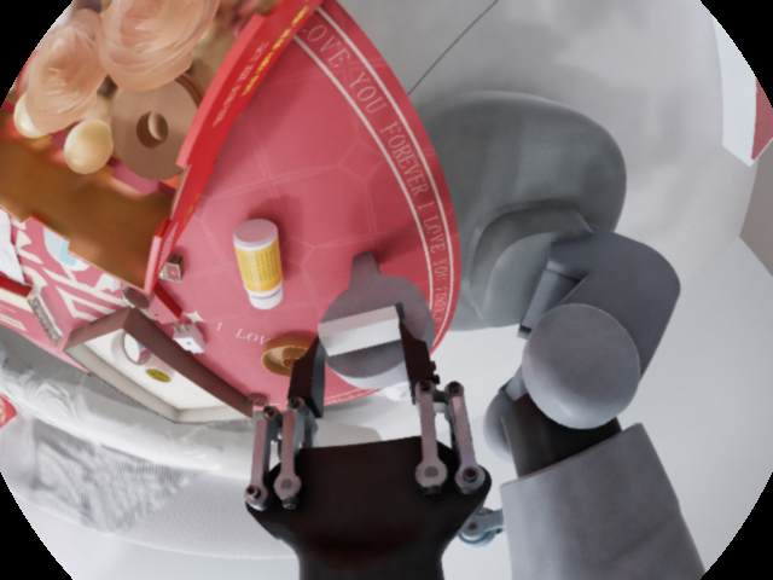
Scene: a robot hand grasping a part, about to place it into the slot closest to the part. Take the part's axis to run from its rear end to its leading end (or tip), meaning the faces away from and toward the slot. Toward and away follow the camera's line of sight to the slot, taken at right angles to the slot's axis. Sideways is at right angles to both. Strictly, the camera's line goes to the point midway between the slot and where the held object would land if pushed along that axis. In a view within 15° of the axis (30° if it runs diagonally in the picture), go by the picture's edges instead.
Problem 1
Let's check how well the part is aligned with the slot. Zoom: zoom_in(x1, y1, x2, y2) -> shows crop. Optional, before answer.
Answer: zoom_in(310, 270, 460, 420)
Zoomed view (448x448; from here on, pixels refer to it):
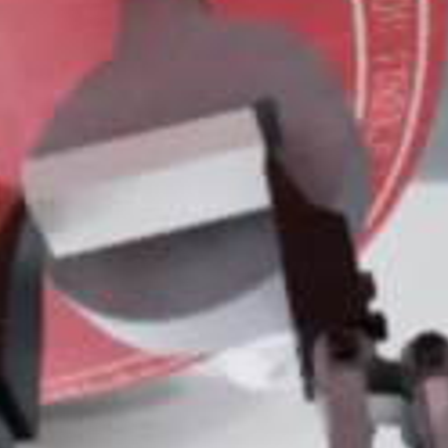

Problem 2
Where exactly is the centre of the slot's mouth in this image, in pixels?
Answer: [174, 154]

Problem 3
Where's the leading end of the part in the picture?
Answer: [159, 213]

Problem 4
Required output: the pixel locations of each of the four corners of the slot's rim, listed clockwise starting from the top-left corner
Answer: [75, 162], [273, 95], [284, 144], [77, 211]

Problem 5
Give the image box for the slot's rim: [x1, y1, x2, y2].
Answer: [75, 95, 284, 211]

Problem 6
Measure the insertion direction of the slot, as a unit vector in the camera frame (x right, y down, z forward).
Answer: [0.35, 0.60, 0.72]

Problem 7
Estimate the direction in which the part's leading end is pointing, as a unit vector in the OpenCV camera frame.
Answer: [0.12, 0.69, 0.71]

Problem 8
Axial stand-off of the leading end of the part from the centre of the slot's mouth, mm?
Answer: 6.5 mm

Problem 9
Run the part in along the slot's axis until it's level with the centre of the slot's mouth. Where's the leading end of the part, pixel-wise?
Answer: [171, 226]

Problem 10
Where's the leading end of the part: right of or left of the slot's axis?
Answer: left

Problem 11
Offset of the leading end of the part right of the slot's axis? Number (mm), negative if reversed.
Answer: -11.5

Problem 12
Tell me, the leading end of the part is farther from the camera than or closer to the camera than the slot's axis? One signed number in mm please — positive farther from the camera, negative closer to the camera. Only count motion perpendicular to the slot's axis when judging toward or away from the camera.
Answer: -16.7

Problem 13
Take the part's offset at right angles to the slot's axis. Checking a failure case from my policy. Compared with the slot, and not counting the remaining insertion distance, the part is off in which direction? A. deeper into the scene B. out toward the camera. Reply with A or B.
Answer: B

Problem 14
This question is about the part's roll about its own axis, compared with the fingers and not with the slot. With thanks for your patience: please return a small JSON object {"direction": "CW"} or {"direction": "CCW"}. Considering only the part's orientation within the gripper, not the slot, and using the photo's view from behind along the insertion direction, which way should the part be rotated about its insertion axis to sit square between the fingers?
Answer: {"direction": "CW"}

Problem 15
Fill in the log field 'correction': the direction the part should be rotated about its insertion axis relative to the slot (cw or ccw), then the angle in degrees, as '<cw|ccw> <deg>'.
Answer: cw 5

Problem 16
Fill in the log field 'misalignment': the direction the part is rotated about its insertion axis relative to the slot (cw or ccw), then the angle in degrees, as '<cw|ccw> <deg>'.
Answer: ccw 5

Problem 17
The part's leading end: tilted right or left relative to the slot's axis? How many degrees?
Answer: 14 degrees left

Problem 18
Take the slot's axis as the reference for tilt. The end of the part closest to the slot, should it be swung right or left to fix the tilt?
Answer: It should be swung right.
